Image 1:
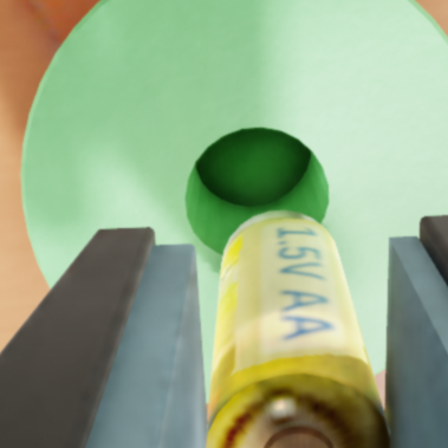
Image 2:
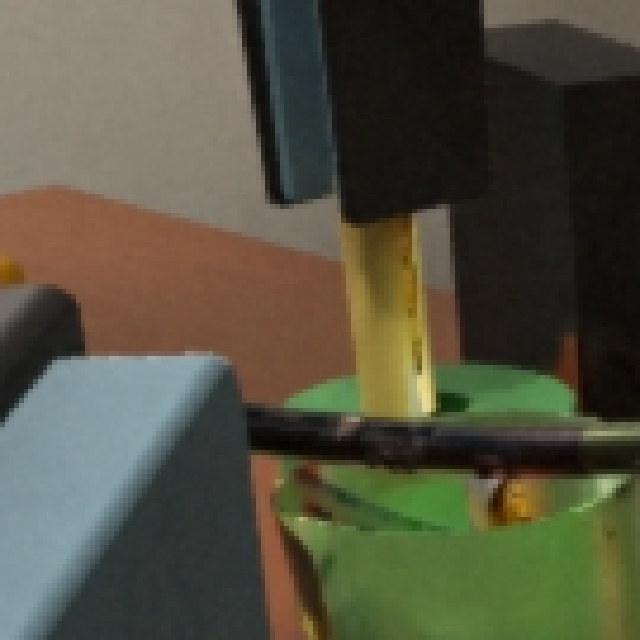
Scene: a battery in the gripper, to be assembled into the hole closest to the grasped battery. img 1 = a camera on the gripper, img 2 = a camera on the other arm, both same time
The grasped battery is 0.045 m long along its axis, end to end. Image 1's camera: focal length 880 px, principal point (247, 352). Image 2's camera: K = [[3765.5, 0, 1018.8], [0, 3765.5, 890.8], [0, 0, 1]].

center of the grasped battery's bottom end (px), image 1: (280, 265)
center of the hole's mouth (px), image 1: (257, 200)
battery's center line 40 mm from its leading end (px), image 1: (296, 427)
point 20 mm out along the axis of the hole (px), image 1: (262, 250)
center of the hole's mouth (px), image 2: (425, 406)
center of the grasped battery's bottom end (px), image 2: (398, 411)
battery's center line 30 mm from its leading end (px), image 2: (380, 252)
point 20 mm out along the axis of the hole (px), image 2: (416, 302)
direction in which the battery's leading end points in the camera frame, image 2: [0.04, 0.91, 0.41]
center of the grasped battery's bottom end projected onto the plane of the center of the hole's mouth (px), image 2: (399, 417)
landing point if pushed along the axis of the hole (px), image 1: (279, 262)
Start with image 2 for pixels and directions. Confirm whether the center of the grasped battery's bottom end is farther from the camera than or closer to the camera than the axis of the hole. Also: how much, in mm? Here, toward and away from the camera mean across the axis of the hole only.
closer, 6.4 mm
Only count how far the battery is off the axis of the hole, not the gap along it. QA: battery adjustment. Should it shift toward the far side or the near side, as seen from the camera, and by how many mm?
Far side, 6.4 mm
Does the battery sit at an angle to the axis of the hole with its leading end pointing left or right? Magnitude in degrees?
right, 1°
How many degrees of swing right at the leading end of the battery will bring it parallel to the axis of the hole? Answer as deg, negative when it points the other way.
-1
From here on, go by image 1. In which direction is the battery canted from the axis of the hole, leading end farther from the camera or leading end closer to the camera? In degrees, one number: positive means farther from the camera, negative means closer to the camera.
-1
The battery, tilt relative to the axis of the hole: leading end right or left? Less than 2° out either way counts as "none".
none
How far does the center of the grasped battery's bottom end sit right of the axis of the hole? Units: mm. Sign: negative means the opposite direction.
+1.7
